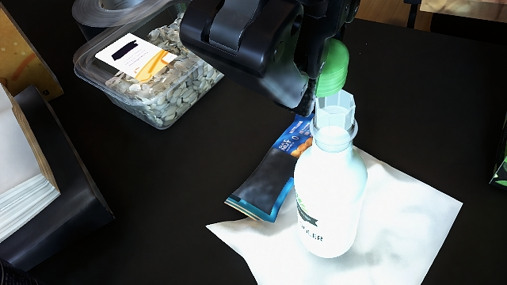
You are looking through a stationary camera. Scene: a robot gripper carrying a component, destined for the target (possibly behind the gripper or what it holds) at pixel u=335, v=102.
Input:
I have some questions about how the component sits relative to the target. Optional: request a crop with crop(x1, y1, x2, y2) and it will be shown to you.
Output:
crop(270, 30, 380, 140)
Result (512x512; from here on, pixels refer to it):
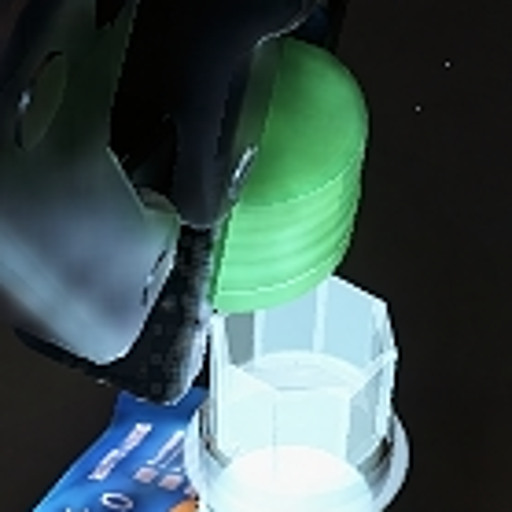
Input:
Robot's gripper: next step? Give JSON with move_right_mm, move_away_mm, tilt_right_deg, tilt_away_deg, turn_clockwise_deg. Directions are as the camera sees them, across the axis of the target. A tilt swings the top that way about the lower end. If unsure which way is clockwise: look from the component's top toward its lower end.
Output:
{"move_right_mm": 8.1, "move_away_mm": -8.5, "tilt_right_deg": -3, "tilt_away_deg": 8, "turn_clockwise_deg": 0}
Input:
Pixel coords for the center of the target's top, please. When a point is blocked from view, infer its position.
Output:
(302, 335)
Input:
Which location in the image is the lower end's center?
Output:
(232, 219)
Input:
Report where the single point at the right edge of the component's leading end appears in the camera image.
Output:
(352, 224)
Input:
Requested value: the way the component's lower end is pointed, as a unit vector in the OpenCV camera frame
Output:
[0.10, 0.50, 0.86]
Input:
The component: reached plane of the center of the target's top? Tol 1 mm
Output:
No
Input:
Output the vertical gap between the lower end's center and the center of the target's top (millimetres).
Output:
9.4 mm
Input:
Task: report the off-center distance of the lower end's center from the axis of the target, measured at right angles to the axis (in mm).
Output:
11.7 mm
